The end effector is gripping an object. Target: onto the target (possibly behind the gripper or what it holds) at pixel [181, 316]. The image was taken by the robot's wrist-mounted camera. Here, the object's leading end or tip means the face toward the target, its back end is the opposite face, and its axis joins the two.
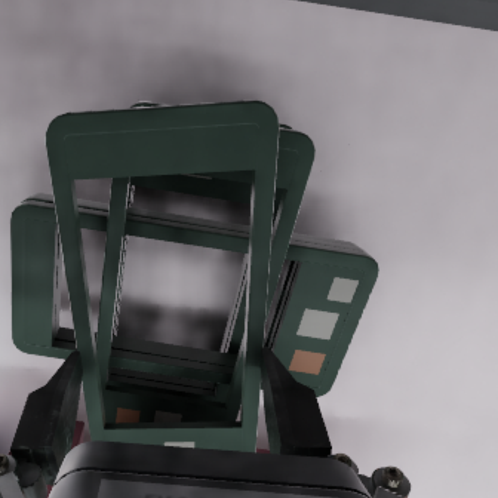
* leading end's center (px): (168, 328)
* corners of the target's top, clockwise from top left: (117, 102), (323, 134), (225, 461), (86, 439)
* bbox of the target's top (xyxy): [86, 102, 323, 461]
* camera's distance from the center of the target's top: 21.8 cm
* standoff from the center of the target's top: 21.4 mm
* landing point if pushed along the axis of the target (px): (169, 306)
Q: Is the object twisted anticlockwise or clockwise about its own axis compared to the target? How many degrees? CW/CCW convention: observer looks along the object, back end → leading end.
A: anticlockwise, 11.2 deg
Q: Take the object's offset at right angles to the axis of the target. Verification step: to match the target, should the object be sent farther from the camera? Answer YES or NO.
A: YES
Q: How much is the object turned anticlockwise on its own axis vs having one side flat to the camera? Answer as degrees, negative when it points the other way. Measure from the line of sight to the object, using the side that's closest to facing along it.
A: 3.4
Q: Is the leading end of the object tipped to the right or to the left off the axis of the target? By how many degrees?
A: left, 1.1 deg
